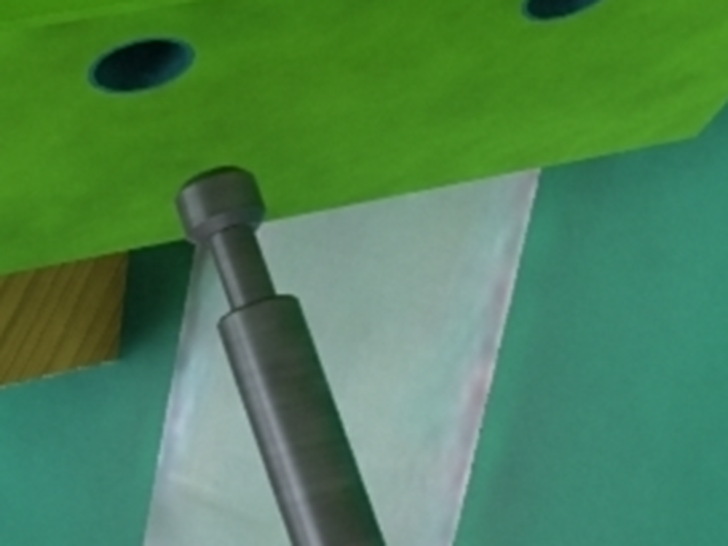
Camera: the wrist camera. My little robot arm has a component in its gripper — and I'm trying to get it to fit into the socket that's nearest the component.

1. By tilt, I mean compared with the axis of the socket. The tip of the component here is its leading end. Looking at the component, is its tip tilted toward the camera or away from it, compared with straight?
toward

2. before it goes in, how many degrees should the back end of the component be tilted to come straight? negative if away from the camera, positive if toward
+5.0°

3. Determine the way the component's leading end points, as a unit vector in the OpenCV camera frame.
[-0.33, -0.92, 0.20]

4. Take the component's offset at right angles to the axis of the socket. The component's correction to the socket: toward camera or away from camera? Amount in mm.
Toward camera, 5 mm.

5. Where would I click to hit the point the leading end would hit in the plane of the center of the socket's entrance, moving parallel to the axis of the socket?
[186, 90]

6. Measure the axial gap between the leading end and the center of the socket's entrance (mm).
7 mm

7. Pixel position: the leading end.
[211, 179]

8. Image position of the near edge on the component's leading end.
[208, 166]

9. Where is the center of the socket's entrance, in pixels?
[141, 66]

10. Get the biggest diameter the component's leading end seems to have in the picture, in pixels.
85 px

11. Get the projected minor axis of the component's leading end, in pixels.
26 px

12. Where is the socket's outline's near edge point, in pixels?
[134, 43]

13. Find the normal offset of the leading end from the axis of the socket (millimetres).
6 mm
